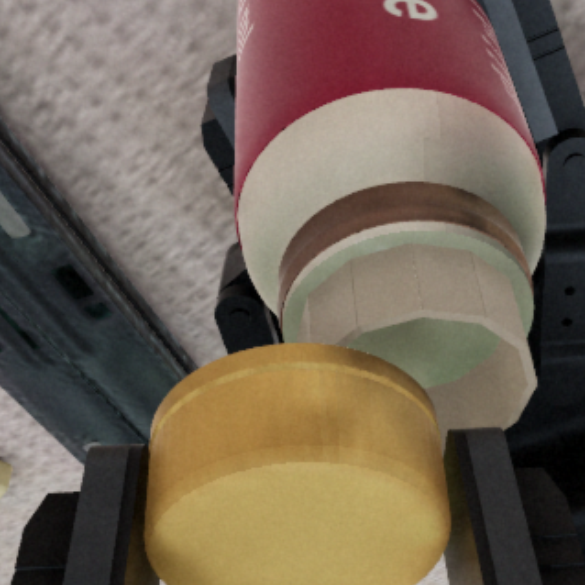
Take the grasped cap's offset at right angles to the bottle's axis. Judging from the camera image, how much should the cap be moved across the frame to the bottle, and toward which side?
18.0 mm toward the right

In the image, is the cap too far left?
Yes

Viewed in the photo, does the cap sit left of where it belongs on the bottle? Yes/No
Yes

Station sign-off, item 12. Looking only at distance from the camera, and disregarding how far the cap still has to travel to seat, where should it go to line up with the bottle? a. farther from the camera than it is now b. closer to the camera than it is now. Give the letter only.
b
